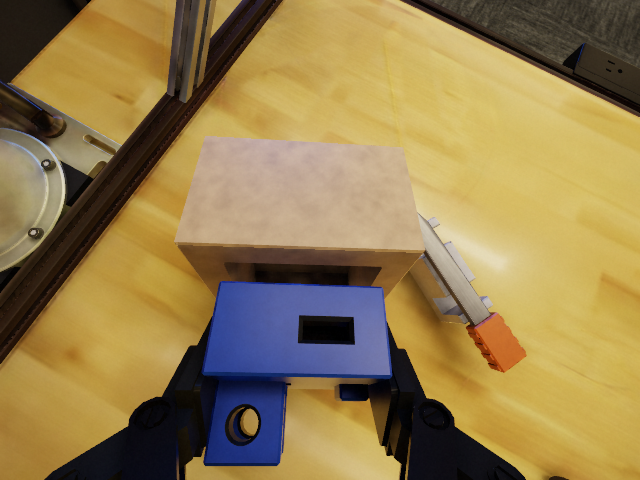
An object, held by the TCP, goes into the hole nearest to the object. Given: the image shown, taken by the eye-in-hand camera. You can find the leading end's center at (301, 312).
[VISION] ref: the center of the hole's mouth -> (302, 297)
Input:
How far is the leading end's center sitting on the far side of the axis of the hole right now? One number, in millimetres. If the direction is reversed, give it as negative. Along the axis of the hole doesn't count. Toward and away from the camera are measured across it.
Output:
-8.7
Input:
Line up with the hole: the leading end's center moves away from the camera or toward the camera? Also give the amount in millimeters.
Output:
Away, 8.7 mm
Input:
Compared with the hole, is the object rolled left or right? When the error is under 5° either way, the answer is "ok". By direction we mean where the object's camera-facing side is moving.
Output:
ok
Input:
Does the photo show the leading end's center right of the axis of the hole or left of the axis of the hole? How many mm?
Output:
Left, 0.2 mm
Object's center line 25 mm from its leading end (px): (298, 367)
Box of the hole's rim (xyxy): [222, 262, 382, 319]
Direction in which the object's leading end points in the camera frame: [0.01, -0.86, 0.50]
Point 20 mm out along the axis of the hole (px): (301, 335)
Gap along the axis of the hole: 10.5 mm
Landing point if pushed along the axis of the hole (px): (301, 291)
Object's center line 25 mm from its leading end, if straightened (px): (299, 367)
